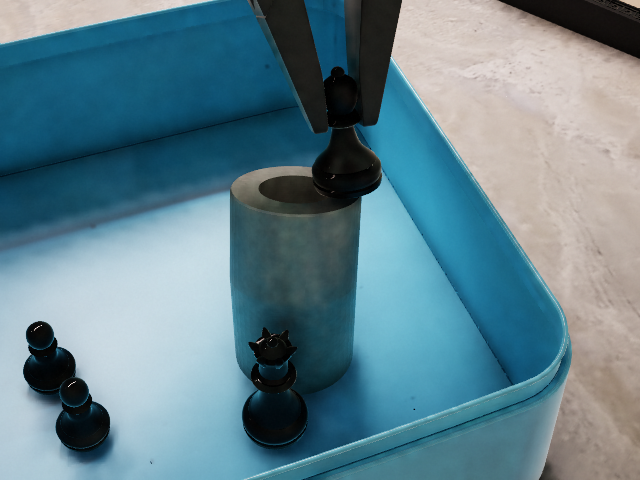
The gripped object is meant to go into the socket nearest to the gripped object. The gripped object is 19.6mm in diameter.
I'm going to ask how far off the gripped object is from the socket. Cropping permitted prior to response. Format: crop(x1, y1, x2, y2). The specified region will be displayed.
crop(200, 0, 480, 280)
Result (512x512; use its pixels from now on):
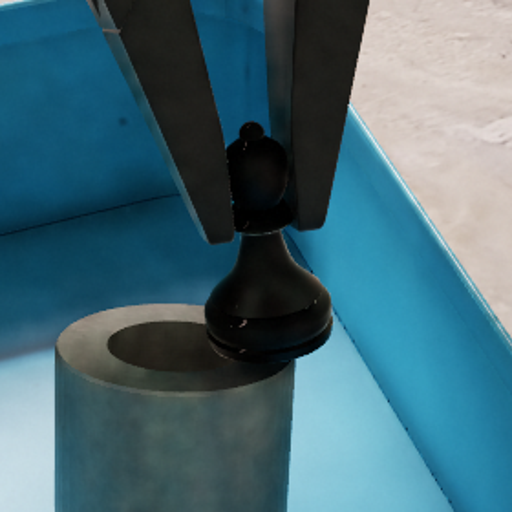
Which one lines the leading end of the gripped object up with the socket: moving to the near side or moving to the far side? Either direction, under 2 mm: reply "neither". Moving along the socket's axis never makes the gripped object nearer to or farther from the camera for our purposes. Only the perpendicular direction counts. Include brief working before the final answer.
Leading end at [270, 335], socket at [175, 345]
Gap along the axis ≈ 2.3 mm
Pushed straight in, it lands at [269, 348]
Its miss has a component of 0.9 px to the far side
Scale that way ≈ 2.4 px/mm
Offset = 0.9 / 2.4 = 0.4 mm
Final answer: neither
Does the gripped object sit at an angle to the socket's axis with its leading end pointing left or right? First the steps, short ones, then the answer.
Leading end at [270, 335]
30 mm back along its center line: [253, 154]
If it were straight, that would be at [280, 146]
The difference has a component of 26.7 px left
At about 6.79 px/mm, that's 26.7 / 6.79 = 3.9 mm
Its back end leans asin(3.9 / 30) = 7° that way, so its leading end points right
Final answer: Right
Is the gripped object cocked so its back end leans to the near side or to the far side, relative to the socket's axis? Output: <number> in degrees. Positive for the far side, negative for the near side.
-6
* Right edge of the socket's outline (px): [244, 348]
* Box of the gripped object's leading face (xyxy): [207, 306, 333, 365]
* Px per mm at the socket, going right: 6.5
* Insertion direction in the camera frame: [-0.04, 0.91, 0.41]
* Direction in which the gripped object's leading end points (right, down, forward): [0.10, 0.86, 0.50]
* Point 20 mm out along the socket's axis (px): [179, 222]
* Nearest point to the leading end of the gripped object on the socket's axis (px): [176, 332]
